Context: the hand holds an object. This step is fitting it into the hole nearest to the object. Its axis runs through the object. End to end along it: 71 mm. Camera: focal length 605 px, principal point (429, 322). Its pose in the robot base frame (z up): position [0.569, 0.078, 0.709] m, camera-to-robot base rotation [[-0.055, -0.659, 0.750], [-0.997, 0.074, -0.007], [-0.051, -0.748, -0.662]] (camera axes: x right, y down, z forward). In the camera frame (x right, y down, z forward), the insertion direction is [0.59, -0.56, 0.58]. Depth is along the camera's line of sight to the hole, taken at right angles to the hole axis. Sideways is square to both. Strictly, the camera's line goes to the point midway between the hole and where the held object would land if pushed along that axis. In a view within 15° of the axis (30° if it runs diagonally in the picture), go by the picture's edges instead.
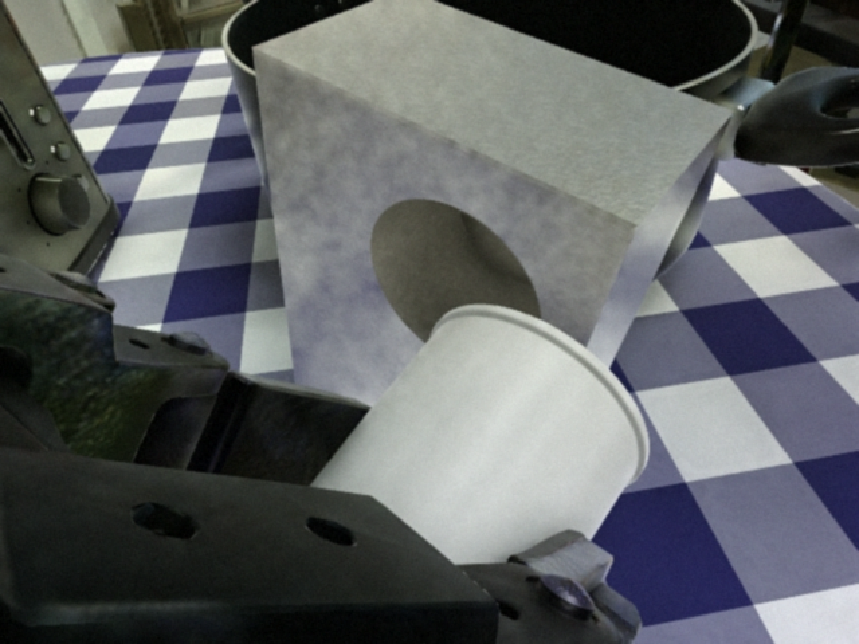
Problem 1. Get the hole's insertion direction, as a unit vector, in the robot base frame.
[0.77, -0.64, 0.00]
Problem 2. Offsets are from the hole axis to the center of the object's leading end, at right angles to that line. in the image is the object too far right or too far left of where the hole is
too far right
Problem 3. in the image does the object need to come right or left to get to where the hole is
left
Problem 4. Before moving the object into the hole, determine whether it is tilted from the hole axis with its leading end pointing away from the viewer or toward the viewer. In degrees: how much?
4.4° toward
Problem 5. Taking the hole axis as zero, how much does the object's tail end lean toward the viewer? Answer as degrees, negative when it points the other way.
-4.4
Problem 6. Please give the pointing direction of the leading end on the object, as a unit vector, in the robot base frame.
[0.76, -0.65, 0.08]
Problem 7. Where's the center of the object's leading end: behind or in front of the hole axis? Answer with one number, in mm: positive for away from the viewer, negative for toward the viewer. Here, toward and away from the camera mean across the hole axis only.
-17.1
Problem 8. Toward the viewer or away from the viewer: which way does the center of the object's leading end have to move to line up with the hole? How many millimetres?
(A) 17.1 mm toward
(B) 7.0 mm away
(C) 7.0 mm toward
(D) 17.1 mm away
D
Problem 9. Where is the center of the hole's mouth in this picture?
(449, 290)
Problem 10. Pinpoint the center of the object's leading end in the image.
(531, 398)
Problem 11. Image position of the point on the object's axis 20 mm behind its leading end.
(472, 476)
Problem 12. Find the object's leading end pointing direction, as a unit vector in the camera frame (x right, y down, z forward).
[0.60, -0.60, 0.52]
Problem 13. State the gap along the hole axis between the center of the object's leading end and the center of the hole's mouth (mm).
19.7
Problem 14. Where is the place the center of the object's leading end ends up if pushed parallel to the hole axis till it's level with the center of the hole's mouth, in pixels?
(578, 339)
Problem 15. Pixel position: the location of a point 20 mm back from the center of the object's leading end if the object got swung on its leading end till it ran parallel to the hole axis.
(473, 472)
